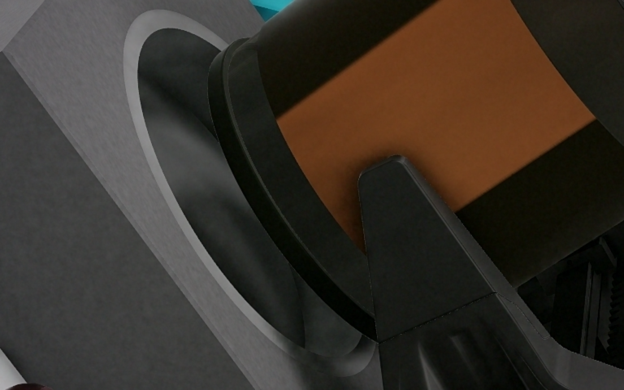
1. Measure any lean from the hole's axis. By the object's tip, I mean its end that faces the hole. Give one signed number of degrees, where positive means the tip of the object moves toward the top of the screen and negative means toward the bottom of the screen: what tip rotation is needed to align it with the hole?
4
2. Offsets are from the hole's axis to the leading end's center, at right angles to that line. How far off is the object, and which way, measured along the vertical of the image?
10 mm toward the bottom
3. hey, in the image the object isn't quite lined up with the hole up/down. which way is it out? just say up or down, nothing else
down
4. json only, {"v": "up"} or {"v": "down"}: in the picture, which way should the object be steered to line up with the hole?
{"v": "up"}
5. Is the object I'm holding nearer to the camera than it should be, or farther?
It's farther than it should be.
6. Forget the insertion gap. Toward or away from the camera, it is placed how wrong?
Too far away from the camera
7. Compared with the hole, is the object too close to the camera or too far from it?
Too far
